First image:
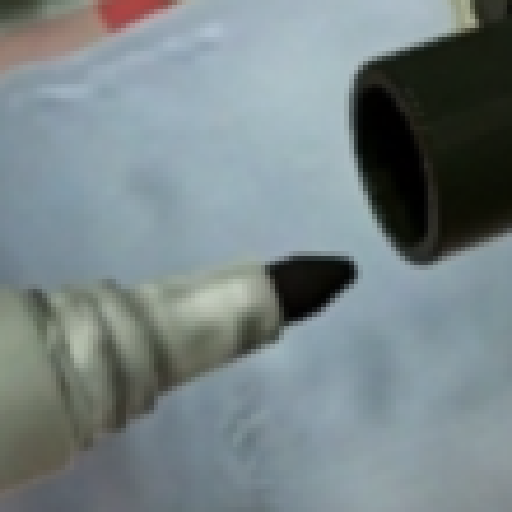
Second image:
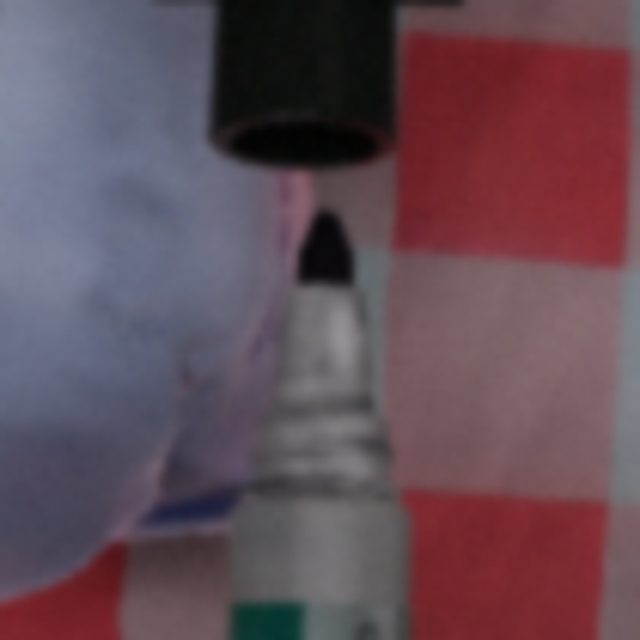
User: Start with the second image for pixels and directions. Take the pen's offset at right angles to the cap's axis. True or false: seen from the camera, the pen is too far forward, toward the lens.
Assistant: False
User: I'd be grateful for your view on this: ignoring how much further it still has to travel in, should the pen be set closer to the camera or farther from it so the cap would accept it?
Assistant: closer
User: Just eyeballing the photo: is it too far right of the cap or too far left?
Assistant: It's too far right.
